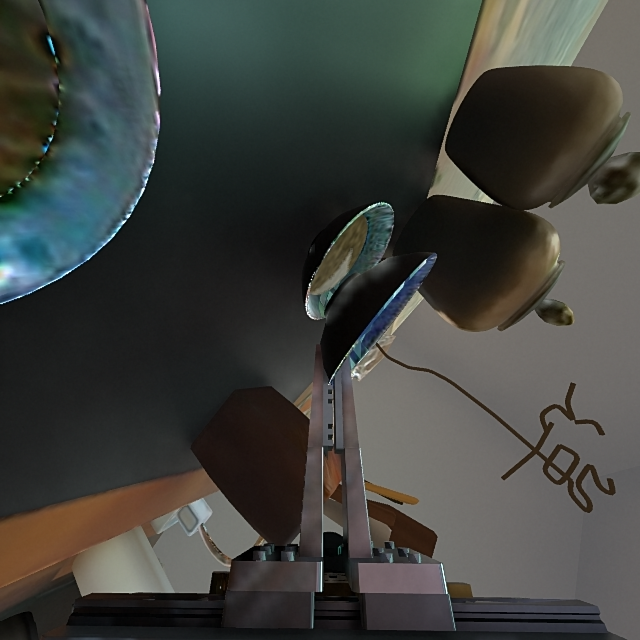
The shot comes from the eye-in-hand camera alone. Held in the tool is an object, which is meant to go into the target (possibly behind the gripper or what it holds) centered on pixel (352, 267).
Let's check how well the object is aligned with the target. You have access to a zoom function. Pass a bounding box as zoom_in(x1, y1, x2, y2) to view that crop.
zoom_in(80, 90, 430, 440)
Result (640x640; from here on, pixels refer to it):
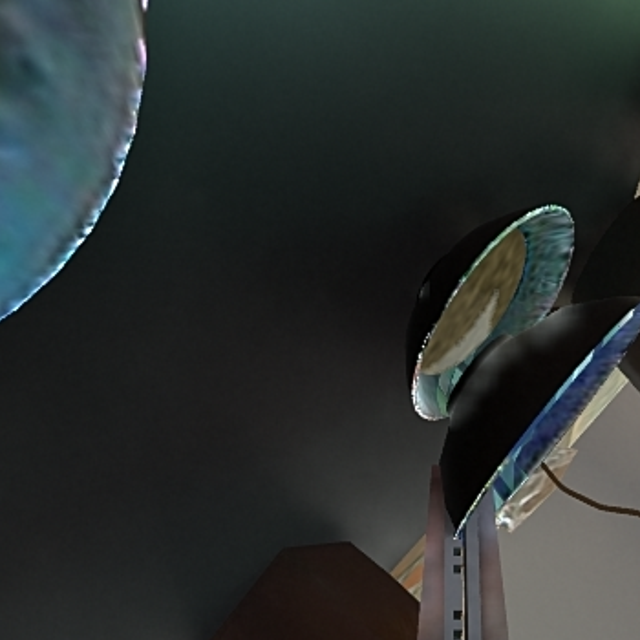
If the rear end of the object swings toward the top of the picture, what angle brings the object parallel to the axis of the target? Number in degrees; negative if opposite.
0
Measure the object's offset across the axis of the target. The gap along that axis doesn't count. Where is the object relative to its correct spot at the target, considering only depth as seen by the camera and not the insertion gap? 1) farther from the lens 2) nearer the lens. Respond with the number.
2
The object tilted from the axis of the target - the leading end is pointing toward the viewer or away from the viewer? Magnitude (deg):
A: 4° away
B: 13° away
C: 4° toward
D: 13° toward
C
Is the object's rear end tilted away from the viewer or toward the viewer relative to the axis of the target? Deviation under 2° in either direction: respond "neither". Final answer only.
Away
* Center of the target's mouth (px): (498, 324)
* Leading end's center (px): (478, 375)
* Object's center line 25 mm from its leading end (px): (547, 427)
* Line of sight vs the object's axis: 75°
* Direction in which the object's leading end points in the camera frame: [-0.75, -0.61, 0.27]
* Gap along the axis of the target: 16 mm
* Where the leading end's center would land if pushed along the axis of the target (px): (438, 345)
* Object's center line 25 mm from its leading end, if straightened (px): (546, 426)
